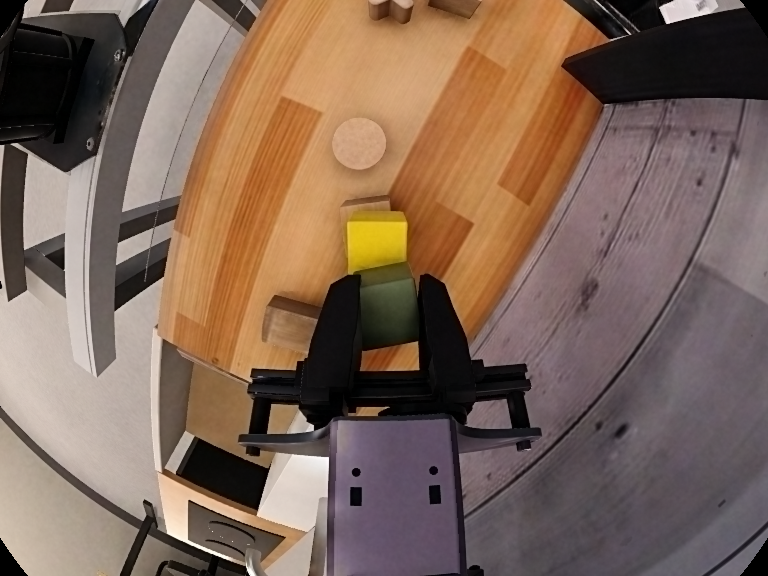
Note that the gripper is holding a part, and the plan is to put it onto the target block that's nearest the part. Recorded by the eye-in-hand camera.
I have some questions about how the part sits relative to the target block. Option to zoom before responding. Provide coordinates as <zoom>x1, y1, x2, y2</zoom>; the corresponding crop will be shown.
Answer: <zoom>270, 210, 480, 420</zoom>
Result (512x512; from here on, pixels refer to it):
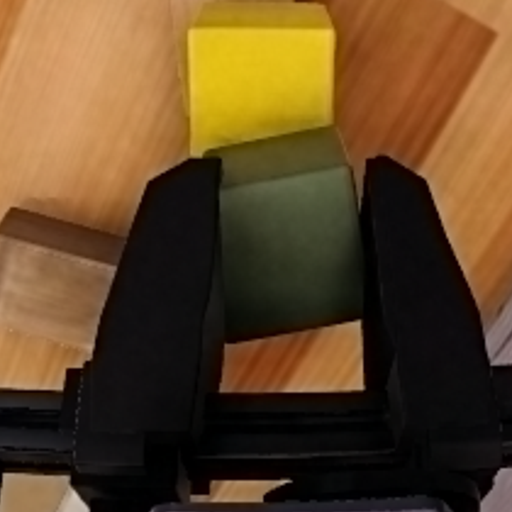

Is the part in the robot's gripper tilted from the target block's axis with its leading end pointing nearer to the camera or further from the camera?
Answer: further

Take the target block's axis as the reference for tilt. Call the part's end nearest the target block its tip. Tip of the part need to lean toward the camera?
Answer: Yes

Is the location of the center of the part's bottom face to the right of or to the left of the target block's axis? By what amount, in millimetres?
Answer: 4 mm right

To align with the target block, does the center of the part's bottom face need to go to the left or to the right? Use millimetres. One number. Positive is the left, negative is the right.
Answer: 4

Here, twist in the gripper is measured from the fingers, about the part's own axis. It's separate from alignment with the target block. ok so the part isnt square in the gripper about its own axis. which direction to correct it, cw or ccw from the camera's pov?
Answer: cw

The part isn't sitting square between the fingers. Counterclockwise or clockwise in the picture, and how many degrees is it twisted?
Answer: Counterclockwise, 10°

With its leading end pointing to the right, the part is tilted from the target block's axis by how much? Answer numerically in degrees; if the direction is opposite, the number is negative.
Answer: 0

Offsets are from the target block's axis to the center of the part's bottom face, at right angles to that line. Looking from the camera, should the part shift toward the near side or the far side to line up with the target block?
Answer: Near side

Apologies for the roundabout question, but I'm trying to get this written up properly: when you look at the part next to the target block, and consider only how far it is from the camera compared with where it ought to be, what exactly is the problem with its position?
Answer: It's too far from the camera

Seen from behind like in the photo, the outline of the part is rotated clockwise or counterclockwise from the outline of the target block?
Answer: counterclockwise

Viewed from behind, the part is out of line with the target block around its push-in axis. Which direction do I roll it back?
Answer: Clockwise
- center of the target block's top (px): x=261, y=100
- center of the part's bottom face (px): x=282, y=203
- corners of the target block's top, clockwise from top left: x=186, y=27, x=336, y=28, x=332, y=169, x=190, y=168
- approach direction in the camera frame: [-0.01, -0.39, 0.92]
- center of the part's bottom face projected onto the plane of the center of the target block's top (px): x=282, y=196
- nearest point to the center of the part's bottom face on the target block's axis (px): x=261, y=105
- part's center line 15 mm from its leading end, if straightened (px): x=284, y=238
